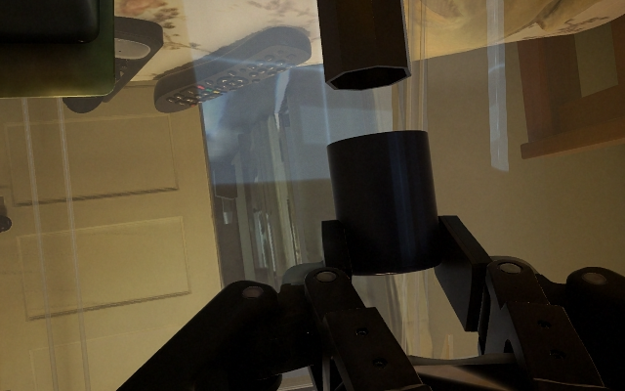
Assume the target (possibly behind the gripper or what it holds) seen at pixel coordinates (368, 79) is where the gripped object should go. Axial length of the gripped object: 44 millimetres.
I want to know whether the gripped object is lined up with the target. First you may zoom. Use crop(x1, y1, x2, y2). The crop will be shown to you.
crop(240, 20, 510, 290)
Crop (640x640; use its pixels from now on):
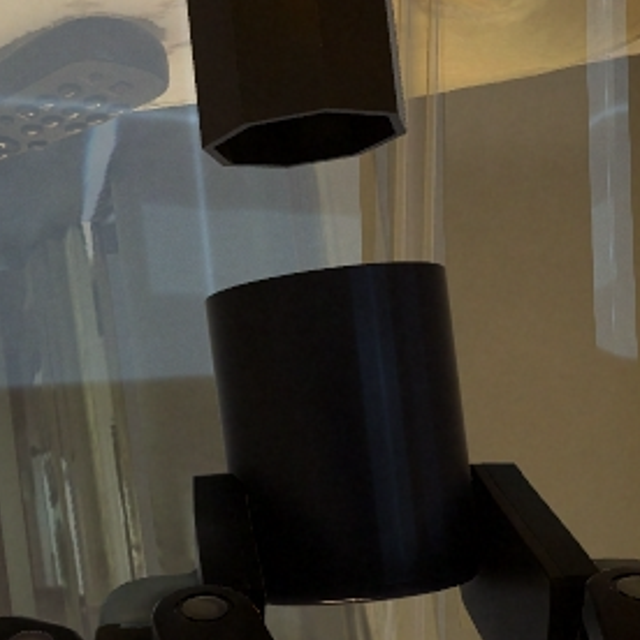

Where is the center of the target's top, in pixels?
[305, 141]

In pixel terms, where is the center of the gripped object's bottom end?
[323, 285]

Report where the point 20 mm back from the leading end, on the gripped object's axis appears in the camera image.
[340, 422]

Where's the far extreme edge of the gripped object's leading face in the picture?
[324, 299]

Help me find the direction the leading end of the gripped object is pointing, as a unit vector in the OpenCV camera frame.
[-0.12, -0.99, 0.03]

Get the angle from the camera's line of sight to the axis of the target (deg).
75 degrees

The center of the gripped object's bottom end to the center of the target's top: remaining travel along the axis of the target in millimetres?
19 mm

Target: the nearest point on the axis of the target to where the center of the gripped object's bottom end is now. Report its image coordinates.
[320, 278]

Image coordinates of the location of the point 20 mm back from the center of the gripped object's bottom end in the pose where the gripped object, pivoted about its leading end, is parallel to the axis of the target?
[338, 422]

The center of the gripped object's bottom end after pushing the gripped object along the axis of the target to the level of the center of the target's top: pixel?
[308, 152]

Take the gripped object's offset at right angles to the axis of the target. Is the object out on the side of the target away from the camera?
Yes

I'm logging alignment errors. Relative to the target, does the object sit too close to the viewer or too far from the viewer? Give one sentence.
It sits too far from the viewer.

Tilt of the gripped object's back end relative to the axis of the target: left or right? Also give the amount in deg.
right, 1 degree

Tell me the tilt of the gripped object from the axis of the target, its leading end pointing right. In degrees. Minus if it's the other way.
-1
